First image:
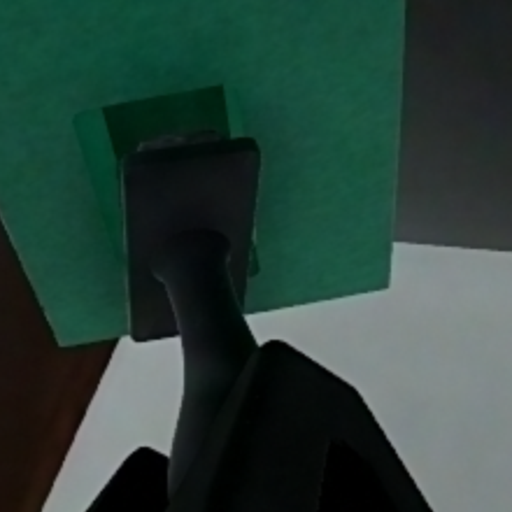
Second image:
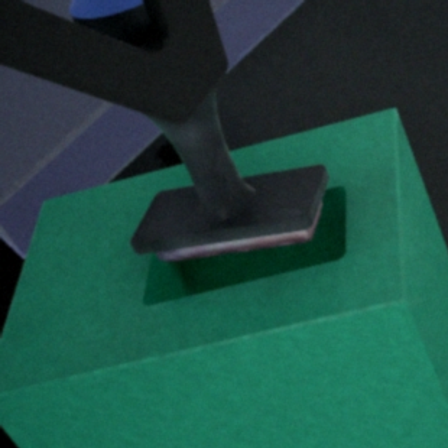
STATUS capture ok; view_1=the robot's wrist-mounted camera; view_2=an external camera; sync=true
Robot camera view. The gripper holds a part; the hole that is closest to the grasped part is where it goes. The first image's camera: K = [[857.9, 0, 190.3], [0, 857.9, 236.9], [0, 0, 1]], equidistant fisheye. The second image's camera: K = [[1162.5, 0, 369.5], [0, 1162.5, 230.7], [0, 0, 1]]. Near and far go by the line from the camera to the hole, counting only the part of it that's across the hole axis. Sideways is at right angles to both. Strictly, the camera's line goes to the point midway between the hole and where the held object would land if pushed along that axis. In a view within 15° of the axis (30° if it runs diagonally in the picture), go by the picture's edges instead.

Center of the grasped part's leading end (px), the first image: [178, 215]
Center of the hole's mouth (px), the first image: [176, 204]
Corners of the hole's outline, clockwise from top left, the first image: [69, 113], [236, 82], [260, 276], [129, 299]
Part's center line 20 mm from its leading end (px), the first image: [210, 320]
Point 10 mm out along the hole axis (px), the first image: [183, 254]
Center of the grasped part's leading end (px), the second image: [242, 236]
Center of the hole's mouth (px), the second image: [245, 244]
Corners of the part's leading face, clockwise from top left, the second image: [178, 229], [325, 206], [312, 244], [159, 266]
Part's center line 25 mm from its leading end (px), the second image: [195, 133]
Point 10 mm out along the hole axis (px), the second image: [227, 208]
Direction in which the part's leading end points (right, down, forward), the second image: [0.30, 0.79, 0.54]
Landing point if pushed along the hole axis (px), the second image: [246, 244]
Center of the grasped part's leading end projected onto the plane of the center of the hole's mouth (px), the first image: [176, 204]
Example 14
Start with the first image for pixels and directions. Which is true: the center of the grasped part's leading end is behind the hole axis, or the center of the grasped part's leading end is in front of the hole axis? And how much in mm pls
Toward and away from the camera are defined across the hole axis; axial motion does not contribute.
Behind, 0.2 mm
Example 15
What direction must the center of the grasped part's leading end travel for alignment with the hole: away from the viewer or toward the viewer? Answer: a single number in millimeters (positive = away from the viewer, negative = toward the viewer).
-0.2
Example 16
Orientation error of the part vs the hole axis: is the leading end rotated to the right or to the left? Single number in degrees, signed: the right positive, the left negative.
-6
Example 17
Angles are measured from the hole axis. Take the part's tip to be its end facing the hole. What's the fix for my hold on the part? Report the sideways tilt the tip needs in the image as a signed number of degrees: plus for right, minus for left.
6°
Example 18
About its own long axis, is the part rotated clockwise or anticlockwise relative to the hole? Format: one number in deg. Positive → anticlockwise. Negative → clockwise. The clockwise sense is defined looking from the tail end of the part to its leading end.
-9
